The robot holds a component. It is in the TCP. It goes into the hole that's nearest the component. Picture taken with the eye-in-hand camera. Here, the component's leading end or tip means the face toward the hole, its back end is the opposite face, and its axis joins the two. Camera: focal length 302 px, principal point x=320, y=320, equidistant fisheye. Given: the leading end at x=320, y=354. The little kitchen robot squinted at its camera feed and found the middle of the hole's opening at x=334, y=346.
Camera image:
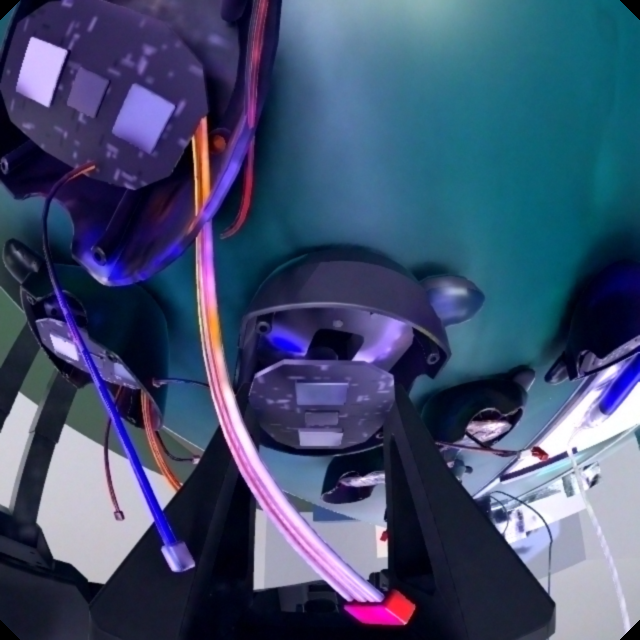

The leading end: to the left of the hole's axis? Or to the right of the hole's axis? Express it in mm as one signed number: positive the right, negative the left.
-5.5

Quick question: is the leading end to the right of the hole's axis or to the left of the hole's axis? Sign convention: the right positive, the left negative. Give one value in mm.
-5.5

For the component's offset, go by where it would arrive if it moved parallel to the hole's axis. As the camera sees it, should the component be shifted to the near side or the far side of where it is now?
the far side

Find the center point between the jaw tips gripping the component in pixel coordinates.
x=321, y=393

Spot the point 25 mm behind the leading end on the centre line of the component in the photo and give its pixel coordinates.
x=321, y=420

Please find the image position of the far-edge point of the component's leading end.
x=321, y=363

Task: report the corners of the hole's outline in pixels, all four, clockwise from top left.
x=317, y=326, x=368, y=336, x=349, y=364, x=304, y=356

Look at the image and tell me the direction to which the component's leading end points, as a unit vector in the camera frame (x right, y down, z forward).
[-0.01, -0.75, 0.66]

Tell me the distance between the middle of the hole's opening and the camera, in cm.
12.6 cm

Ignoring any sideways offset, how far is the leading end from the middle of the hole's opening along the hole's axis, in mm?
13.0 mm

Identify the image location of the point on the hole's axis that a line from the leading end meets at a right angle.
x=336, y=373

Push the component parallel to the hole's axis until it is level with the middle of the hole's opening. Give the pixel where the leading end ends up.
x=320, y=327
